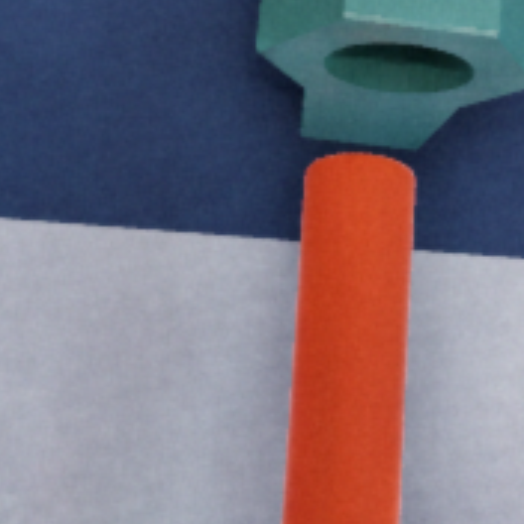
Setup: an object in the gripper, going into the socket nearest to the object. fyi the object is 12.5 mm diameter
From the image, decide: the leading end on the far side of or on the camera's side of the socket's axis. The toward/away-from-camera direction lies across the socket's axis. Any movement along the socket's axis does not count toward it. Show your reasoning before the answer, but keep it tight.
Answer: Leading end at (360, 169), socket at (398, 69)
Gap along the axis ≈ 10.6 mm
Pushed straight in, it lands at (368, 81)
Its miss has a component of 14.8 px away from the camera
Scale that way ≈ 2.8 px/mm
Offset = 14.8 / 2.8 = 5.3 mm
Answer: Far side

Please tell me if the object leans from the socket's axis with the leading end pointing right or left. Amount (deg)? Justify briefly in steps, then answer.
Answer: Leading end at (360, 169)
30 mm back along its center line: (345, 435)
If it were straight, that would be at (338, 437)
The difference has a component of 7.4 px right
At about 9.32 px/mm, that's 7.4 / 9.32 = 0.8 mm
Its back end leans asin(0.8 / 30) = 2° that way, so its leading end points left
Answer: 2° left

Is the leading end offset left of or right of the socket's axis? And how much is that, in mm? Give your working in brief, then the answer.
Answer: Leading end at (360, 169), socket at (398, 69)
Gap along the axis ≈ 10.6 mm
Pushed straight in, it lands at (368, 81)
Its miss has a component of 29.5 px left
Scale that way ≈ 8.76 px/mm
Offset = 29.5 / 8.76 = 3.4 mm
Answer: 3.4 mm left

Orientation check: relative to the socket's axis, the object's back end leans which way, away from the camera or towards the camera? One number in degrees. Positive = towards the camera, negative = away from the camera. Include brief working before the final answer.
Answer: If it were straight, the object would be seen about 75° from end-on
It's seen about 71° from end-on
Its back end leans 75 - 71 = 4° towards the camera, so its leading end points away from the camera
Answer: 4

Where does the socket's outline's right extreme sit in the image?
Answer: (474, 75)

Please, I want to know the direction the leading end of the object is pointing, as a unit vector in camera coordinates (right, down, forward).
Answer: [0.06, -0.94, 0.34]

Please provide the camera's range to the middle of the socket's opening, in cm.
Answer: 15.1 cm

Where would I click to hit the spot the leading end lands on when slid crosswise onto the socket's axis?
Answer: (391, 160)
